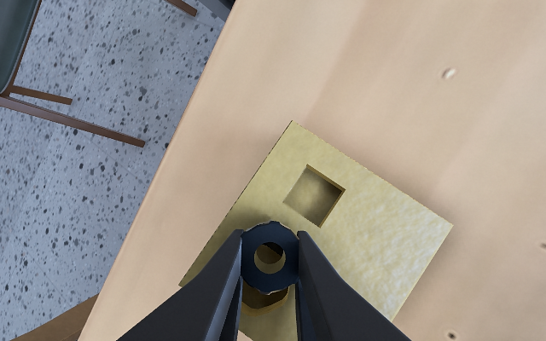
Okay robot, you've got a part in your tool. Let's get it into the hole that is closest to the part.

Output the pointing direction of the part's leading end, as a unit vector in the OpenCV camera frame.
[-0.01, 0.08, 1.00]

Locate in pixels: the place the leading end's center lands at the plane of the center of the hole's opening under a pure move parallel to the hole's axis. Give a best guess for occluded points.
[270, 249]

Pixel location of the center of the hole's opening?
[256, 280]

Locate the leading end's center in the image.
[269, 250]

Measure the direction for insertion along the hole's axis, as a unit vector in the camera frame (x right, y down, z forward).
[0.06, 0.12, 0.99]

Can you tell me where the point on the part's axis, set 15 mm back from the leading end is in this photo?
[269, 257]

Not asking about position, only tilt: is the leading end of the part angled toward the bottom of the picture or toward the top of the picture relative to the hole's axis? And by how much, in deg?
up, 2°

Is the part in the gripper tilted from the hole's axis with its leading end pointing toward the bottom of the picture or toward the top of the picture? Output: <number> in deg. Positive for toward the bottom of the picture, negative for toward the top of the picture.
-2

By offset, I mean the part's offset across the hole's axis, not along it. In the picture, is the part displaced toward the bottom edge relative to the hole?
No

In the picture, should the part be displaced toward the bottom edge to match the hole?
Yes

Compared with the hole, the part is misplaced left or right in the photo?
Right

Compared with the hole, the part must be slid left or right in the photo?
Left
